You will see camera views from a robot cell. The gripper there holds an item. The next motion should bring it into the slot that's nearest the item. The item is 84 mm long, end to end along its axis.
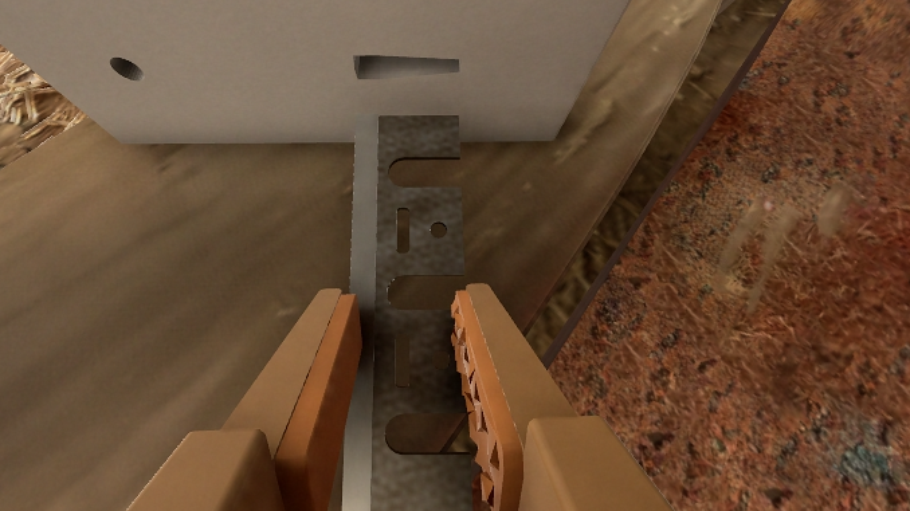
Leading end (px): (407, 117)
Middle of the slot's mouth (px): (407, 67)
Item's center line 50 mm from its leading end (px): (406, 330)
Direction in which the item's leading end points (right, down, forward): [-0.01, -0.98, 0.21]
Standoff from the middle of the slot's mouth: 22 mm
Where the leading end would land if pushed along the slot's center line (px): (407, 52)
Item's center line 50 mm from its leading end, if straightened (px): (405, 327)
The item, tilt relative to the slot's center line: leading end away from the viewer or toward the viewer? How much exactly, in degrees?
Toward, 10 deg
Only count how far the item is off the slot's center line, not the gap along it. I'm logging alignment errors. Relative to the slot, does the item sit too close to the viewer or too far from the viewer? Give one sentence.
It sits too close to the viewer.
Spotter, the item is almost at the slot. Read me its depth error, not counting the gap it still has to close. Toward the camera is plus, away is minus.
+4 mm
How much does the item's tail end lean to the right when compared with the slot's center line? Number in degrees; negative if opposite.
0
